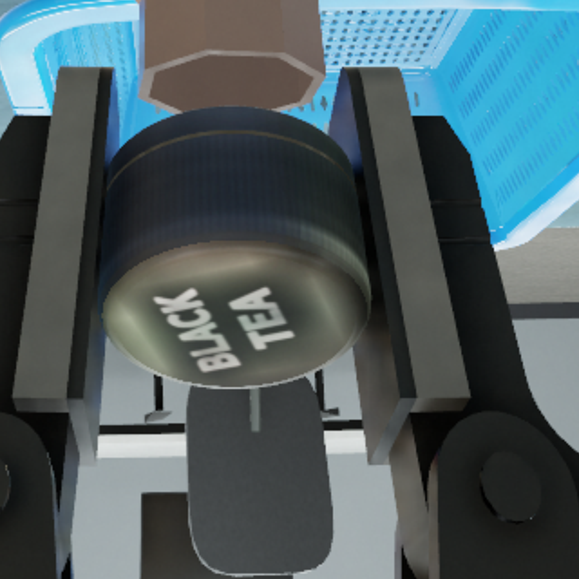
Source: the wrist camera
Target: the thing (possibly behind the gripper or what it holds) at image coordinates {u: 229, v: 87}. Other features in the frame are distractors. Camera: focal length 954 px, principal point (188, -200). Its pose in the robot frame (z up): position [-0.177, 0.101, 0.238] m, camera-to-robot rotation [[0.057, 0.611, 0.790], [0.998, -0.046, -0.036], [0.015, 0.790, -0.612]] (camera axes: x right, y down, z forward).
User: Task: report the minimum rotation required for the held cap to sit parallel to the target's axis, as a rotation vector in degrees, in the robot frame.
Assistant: [0, 20, 0]
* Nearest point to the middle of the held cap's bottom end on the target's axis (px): (234, 189)
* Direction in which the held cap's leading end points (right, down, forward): [0.00, -0.53, 0.85]

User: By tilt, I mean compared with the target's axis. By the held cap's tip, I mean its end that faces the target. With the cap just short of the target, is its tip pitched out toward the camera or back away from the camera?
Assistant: Back away from the camera

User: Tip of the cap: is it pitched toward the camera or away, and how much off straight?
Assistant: Away, 20°
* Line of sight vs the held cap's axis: 54 deg
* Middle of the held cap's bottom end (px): (229, 188)

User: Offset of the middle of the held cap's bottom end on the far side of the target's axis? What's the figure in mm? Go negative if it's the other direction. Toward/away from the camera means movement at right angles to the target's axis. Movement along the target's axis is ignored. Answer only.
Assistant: -0.2
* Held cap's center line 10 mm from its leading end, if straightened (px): (232, 280)
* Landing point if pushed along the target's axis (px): (225, 87)
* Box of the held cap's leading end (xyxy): [104, 103, 353, 262]
